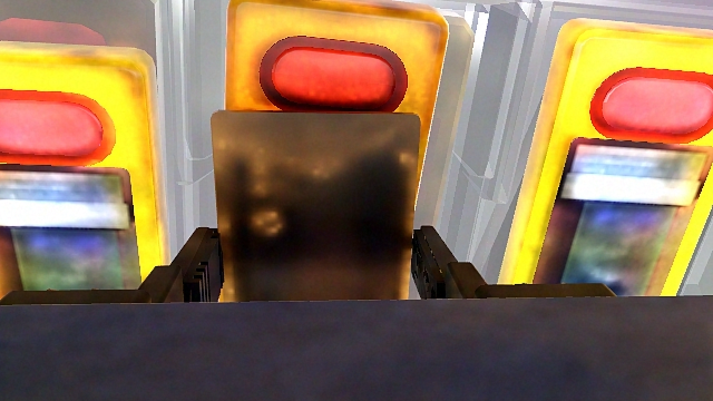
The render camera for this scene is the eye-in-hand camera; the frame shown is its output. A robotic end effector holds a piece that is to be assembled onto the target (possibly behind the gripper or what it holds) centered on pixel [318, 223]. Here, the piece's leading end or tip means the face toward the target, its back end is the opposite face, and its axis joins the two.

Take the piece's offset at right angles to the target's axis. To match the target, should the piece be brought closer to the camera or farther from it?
Closer
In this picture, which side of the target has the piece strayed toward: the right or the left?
It has strayed toward the left.
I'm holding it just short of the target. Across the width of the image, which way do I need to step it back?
To the right.
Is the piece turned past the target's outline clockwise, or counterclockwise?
counterclockwise
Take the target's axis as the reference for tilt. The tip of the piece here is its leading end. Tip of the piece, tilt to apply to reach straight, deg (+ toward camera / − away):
4°
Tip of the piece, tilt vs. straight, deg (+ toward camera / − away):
-4°
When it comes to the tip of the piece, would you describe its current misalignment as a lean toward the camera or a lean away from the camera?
Away
